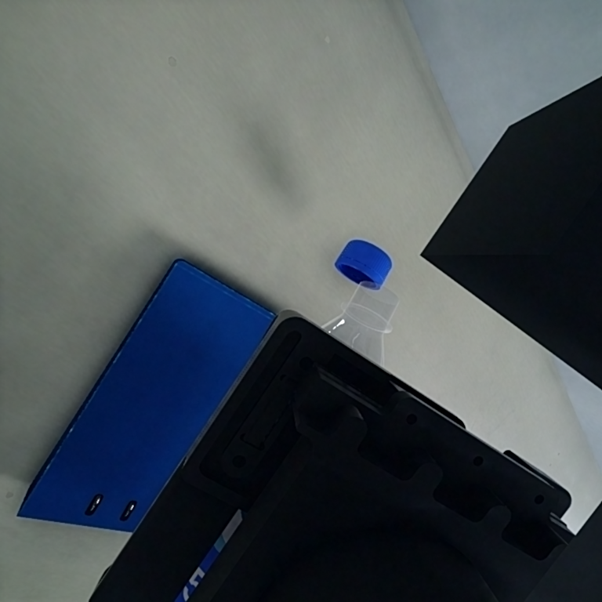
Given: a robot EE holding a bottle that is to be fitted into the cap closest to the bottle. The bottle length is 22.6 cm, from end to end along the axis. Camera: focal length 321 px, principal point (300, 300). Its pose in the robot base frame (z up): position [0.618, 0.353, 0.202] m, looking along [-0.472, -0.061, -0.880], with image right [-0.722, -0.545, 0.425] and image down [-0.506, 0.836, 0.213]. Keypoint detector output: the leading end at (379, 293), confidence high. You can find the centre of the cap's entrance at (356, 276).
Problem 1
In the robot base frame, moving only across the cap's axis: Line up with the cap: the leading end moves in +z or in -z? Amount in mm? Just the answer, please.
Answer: -z, 12.9 mm
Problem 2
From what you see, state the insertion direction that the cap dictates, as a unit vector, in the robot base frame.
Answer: [0.00, -1.00, -0.06]
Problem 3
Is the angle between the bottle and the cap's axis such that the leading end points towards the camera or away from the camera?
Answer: Away
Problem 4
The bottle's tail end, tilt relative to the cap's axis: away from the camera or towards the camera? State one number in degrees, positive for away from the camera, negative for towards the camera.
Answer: -6
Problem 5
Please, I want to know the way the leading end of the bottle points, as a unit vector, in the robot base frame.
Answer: [-0.04, -0.99, -0.16]
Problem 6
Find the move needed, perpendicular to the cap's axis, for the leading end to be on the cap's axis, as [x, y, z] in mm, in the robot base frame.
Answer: [10.6, 0.8, -12.9]
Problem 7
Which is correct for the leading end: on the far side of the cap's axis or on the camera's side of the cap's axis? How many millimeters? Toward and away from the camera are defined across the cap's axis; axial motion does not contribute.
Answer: Can't tell exactly from this view: probably between 7.0 mm to the camera's side and 3.0 mm to the far side. A closer look or another angle would help.
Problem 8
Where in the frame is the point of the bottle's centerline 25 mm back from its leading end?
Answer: (359, 329)
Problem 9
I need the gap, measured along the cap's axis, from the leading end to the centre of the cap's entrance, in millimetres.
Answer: 3.4 mm
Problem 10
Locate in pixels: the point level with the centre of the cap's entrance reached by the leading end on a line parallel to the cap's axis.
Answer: (381, 288)
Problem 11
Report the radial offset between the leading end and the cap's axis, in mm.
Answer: 16.8 mm
